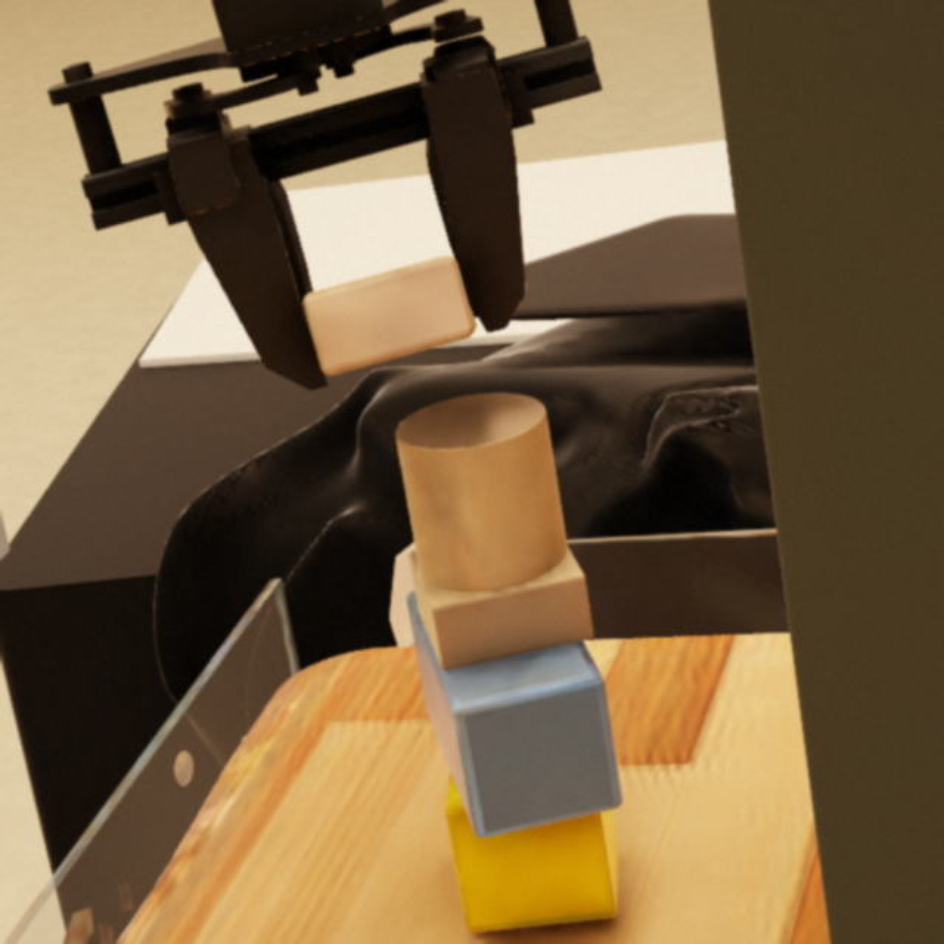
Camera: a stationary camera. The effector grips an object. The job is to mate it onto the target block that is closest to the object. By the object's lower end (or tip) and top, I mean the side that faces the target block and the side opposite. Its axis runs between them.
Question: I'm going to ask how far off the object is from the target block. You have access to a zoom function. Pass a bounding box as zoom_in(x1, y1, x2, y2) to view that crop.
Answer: zoom_in(220, 200, 610, 590)
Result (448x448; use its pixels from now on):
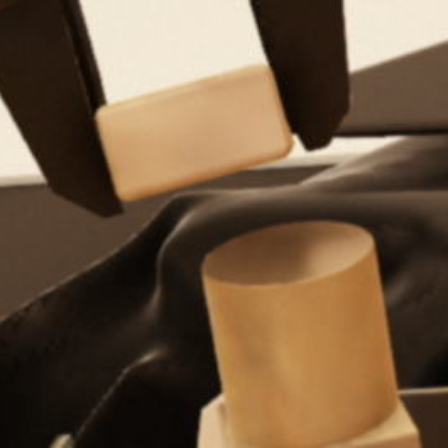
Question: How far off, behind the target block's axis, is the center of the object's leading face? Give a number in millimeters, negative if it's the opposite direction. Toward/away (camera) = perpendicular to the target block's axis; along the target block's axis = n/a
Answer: 9.8
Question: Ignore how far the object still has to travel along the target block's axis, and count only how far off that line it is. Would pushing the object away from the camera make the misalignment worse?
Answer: Yes
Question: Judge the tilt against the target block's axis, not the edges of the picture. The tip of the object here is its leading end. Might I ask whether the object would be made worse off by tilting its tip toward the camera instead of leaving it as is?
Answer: Yes
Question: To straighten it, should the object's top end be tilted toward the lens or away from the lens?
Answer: Toward the lens, 18 degrees.
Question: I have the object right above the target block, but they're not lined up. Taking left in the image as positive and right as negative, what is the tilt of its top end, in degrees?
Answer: 6°
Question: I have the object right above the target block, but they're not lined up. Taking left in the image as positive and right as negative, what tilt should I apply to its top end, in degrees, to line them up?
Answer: -6°
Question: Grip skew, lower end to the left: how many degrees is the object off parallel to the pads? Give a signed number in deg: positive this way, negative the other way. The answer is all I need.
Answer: 0
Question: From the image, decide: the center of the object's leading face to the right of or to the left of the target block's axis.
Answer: left
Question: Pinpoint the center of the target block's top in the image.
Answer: (287, 252)
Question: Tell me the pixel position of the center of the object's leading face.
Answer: (212, 176)
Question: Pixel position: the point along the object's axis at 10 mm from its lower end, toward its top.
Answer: (196, 118)
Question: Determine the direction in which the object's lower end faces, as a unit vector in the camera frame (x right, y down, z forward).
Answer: [0.27, 0.96, 0.06]
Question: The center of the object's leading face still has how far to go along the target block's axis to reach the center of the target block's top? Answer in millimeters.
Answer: 12.1 mm
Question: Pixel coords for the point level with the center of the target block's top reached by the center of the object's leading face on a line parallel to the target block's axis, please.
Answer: (224, 243)
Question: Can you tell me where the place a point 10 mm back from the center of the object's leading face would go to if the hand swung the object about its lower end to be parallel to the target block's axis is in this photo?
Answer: (202, 119)
